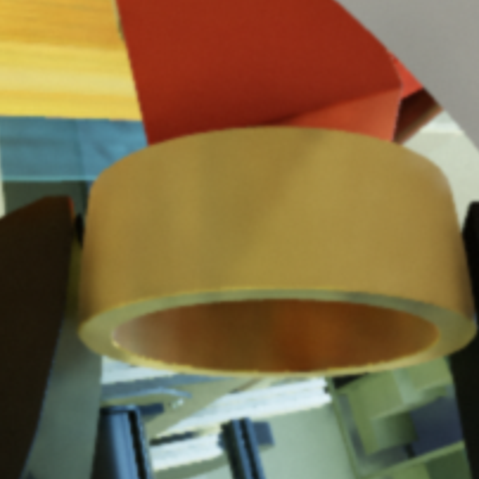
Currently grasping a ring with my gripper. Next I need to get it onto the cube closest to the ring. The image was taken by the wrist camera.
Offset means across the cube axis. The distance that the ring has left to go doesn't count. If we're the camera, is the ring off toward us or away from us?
toward us
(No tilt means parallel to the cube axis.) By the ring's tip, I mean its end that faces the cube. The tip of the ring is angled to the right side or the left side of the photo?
It is angled to the right side.
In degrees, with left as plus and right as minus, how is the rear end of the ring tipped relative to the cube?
+14°
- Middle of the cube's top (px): (282, 171)
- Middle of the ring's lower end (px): (267, 204)
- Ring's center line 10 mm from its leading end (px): (271, 294)
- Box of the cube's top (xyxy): [148, 84, 407, 239]
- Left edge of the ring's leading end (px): (97, 215)
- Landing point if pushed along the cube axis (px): (253, 161)
